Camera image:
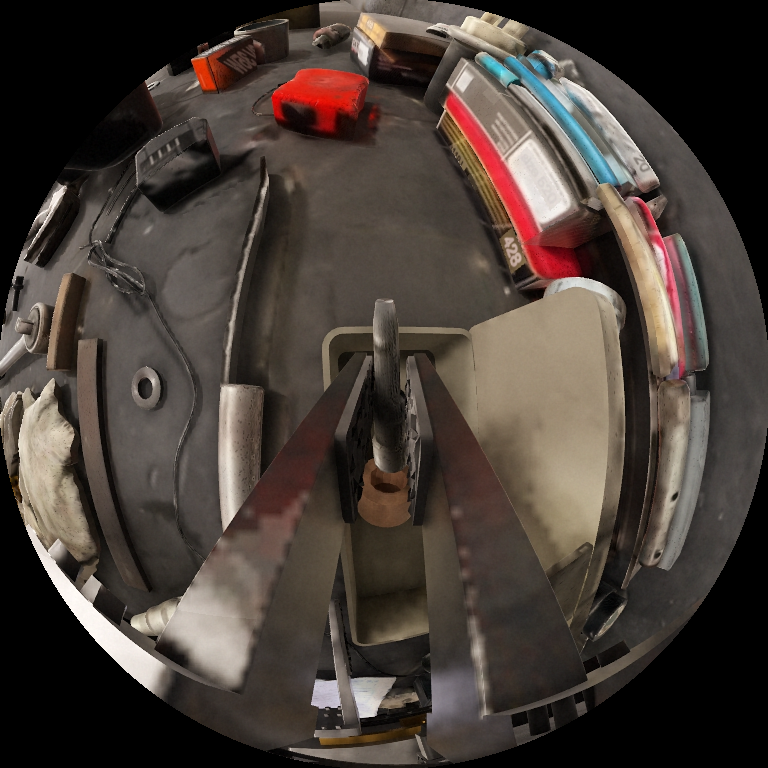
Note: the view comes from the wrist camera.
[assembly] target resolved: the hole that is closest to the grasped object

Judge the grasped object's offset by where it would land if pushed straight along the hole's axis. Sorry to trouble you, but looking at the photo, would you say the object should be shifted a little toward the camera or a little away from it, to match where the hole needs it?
away

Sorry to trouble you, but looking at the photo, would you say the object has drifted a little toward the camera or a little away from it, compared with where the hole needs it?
toward

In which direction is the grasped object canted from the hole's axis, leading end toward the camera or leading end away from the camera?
away

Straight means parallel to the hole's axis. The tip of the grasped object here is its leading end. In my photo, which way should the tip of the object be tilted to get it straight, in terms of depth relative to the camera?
Toward the camera

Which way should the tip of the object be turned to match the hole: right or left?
Left

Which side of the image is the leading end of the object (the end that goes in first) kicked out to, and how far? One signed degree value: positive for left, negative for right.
-5°
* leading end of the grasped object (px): (390, 460)
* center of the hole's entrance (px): (388, 478)
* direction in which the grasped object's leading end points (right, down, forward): [0.04, 0.80, 0.60]
